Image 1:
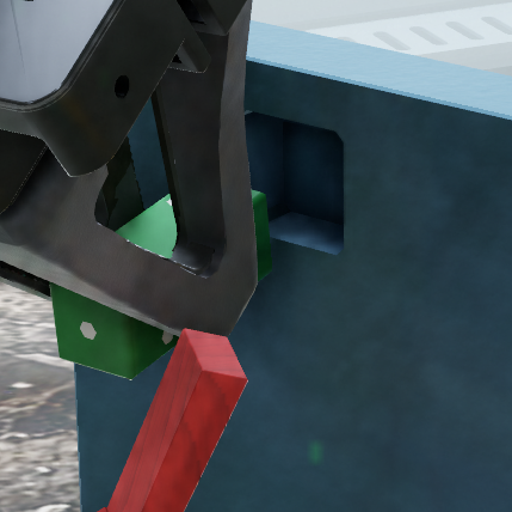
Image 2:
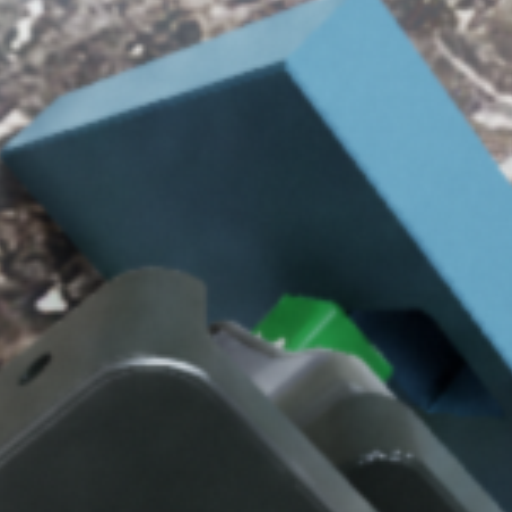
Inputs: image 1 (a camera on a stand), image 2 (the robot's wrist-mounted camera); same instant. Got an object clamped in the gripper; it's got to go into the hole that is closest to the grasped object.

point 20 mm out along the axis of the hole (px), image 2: (331, 475)
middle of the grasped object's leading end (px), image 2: (341, 329)
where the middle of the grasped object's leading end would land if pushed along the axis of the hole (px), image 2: (353, 315)
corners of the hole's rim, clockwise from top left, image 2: (340, 310), (425, 308), (510, 418), (421, 412)
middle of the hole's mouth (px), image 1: (291, 182)
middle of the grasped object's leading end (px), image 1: (235, 222)
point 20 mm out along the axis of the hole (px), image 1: (205, 221)
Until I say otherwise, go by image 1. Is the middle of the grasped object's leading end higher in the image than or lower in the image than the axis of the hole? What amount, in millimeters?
1.9 mm lower
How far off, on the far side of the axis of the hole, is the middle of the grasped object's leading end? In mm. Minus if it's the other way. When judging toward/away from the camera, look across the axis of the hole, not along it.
11.4
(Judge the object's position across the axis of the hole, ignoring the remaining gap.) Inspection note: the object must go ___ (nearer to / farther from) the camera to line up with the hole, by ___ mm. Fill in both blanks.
Nearer to, 11.4 mm
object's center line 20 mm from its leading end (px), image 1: (155, 280)
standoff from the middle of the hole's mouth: 2.7 mm
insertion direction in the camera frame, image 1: [0.60, -0.28, 0.75]
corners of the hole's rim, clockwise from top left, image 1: (239, 108), (343, 133), (343, 257), (242, 229)
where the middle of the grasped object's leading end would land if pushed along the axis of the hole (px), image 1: (246, 217)
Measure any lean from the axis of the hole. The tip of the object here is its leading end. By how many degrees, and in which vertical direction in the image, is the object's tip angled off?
8° up
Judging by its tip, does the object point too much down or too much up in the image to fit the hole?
up
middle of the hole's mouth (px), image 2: (423, 363)
